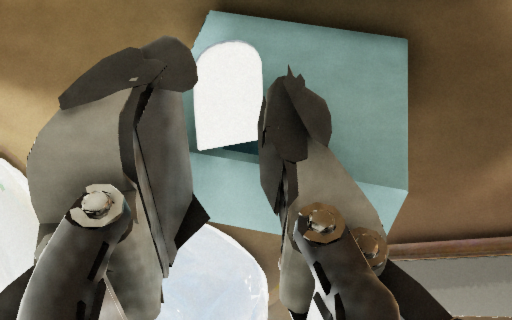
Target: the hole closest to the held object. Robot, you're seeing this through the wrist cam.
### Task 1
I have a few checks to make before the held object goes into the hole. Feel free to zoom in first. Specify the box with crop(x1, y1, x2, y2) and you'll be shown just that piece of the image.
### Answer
crop(90, 0, 330, 240)
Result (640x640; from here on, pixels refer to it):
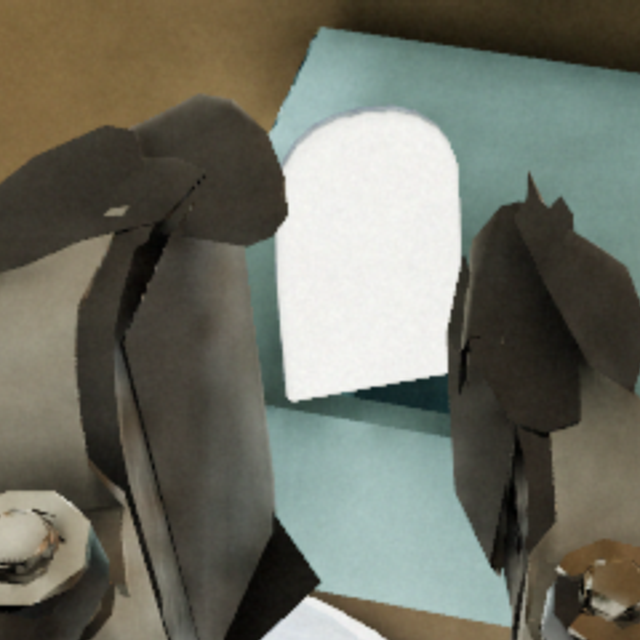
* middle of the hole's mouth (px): (446, 388)
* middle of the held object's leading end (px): (372, 382)
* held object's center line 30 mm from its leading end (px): (367, 172)
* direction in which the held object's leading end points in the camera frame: [-0.03, 0.64, 0.77]
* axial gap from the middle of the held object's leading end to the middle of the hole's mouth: 2 mm
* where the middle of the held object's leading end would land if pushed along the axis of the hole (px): (372, 391)
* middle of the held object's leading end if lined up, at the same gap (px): (447, 378)

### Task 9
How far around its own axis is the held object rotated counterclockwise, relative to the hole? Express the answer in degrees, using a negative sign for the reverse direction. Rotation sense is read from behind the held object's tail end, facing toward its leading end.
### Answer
+26

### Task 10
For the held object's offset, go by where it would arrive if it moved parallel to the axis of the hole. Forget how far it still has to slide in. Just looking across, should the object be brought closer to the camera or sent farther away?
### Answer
farther away

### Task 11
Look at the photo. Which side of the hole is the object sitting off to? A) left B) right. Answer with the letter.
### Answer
A

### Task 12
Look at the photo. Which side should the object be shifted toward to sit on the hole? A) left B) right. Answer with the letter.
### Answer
B

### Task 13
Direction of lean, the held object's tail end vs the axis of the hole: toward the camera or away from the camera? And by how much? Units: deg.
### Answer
away, 1°

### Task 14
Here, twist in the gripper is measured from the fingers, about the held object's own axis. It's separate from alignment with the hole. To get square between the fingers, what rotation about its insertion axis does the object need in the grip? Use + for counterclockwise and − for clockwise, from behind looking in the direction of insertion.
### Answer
-14°

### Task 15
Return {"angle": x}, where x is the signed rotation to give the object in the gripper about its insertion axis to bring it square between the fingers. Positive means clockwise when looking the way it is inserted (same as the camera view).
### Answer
{"angle": 14}
